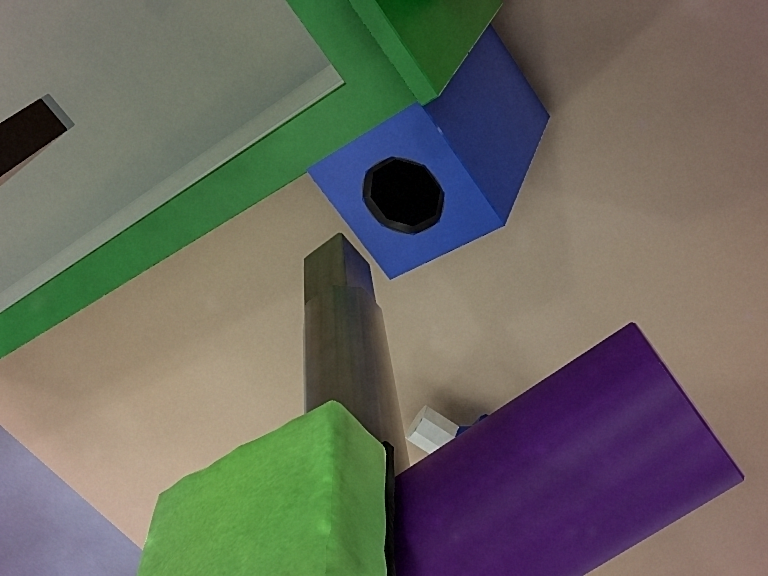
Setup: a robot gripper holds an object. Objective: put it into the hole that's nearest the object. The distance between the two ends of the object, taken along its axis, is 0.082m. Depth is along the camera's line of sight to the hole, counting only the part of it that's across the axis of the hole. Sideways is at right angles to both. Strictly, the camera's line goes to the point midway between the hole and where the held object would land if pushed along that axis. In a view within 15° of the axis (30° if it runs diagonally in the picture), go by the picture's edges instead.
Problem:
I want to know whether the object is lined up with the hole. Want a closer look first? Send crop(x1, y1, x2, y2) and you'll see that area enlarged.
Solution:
crop(160, 90, 510, 440)
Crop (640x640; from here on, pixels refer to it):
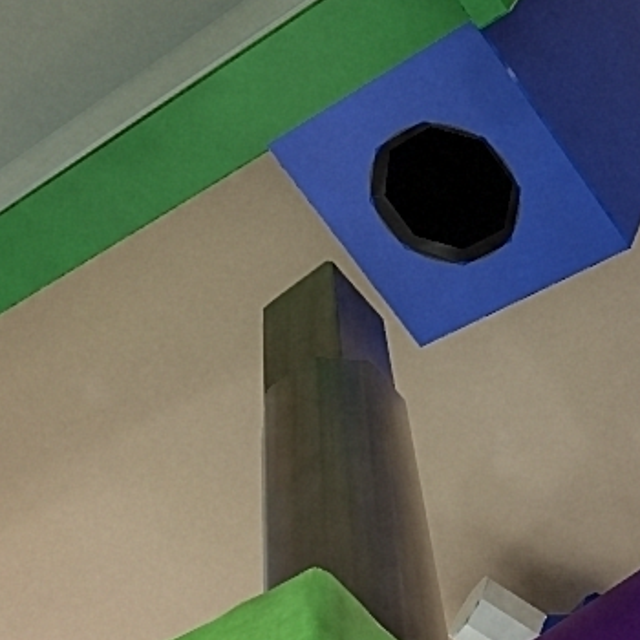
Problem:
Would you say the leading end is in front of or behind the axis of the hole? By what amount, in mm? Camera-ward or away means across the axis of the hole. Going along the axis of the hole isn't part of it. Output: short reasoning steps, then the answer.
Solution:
Leading end at (321, 301), hole at (443, 194)
Gap along the axis ≈ 21.7 mm
Pushed straight in, it lands at (397, 190)
Its miss has a component of 21.7 px away from the viewer
Scale that way ≈ 8.19 px/mm
Offset = 21.7 / 8.19 = 2.6 mm
So: Behind, 2.6 mm
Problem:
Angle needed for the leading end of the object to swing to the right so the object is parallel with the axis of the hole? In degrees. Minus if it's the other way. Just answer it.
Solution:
+16
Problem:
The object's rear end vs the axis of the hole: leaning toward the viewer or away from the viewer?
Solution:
Toward
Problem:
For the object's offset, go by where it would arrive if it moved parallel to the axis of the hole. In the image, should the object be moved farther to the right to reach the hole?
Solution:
Yes
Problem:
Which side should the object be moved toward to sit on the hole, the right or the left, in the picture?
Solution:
right
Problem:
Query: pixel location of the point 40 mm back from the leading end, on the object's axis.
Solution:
(345, 548)
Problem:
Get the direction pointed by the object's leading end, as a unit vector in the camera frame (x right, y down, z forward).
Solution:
[-0.09, -0.46, 0.88]
